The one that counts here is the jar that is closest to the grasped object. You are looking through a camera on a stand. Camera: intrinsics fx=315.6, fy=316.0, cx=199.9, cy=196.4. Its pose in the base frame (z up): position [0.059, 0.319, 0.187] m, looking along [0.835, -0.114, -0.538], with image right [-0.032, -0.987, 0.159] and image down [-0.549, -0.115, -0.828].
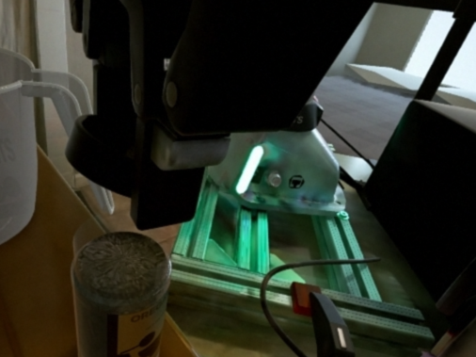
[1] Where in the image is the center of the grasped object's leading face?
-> (126, 170)
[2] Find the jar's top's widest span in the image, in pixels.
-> 88 px
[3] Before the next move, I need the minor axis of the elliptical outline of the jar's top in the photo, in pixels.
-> 62 px
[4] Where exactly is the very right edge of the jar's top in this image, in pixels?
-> (166, 258)
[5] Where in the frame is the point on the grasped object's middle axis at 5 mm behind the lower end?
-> (131, 158)
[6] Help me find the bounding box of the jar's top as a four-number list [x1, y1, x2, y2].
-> [78, 231, 166, 293]
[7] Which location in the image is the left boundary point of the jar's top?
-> (77, 259)
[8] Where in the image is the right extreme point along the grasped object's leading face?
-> (179, 189)
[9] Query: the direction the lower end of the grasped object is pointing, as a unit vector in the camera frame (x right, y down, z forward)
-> [-0.43, 0.84, 0.34]
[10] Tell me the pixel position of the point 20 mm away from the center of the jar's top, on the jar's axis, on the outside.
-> (124, 223)
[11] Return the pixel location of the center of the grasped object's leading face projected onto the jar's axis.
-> (126, 177)
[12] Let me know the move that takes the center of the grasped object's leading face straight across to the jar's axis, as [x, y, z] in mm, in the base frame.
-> [-4.8, -0.9, 0.0]
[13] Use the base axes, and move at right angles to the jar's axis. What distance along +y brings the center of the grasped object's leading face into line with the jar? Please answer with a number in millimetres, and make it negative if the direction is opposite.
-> -1
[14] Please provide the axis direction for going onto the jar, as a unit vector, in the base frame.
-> [0.00, 0.00, -1.00]
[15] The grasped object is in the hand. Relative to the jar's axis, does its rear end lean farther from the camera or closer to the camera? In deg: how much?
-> farther, 7.4 degrees
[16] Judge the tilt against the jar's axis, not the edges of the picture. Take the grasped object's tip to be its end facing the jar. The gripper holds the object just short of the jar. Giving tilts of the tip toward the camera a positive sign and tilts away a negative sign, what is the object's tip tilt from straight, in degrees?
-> +7.4°
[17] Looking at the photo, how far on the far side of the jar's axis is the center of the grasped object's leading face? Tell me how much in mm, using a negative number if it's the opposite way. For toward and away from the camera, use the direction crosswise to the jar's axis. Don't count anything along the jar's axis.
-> +5
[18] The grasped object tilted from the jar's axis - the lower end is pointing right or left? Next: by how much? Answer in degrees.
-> left, 18.3 degrees
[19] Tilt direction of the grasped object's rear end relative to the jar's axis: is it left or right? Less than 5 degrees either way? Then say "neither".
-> right
